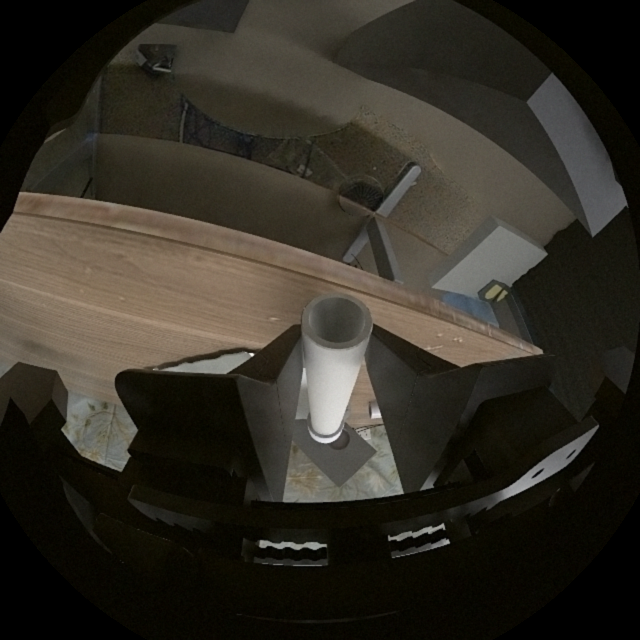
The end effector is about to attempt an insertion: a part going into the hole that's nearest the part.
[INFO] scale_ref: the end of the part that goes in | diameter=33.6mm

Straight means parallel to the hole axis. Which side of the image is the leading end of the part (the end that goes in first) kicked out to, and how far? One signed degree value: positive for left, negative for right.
5.9°
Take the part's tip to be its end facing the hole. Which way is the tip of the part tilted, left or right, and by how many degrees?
Left, 5.9 degrees
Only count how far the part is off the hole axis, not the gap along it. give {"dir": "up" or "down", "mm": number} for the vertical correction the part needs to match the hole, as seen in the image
{"dir": "down", "mm": 4}
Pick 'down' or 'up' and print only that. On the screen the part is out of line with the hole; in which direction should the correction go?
down
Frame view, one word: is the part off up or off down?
up
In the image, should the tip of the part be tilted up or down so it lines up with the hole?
up
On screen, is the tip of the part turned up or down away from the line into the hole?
down
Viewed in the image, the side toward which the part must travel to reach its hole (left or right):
Right
